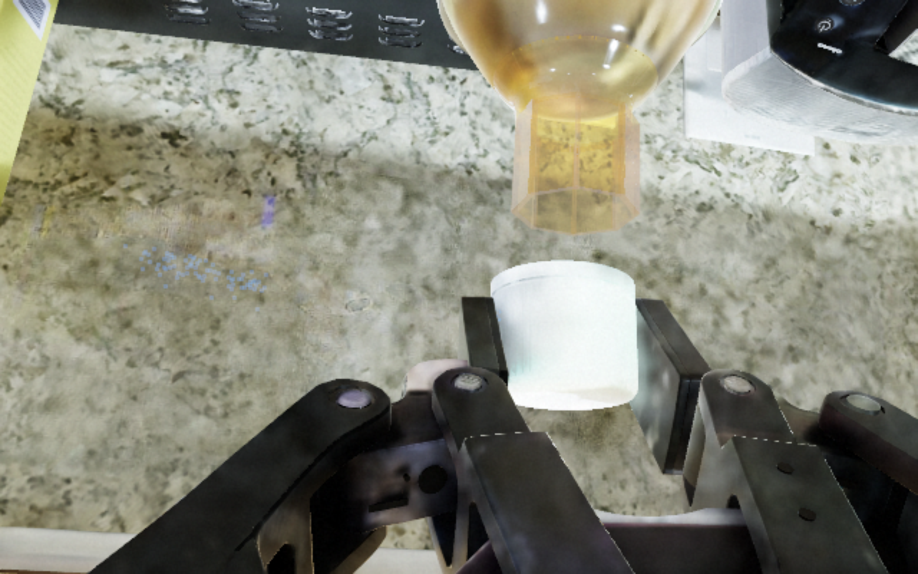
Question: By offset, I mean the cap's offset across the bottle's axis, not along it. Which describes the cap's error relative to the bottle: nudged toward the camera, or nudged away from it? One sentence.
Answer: It's nudged away from the camera.
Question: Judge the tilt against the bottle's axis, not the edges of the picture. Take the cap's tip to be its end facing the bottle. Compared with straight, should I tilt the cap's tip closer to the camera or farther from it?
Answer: Closer to the camera.
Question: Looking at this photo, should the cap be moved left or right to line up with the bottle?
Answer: It should be moved right.
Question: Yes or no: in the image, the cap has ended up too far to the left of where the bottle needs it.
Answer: Yes
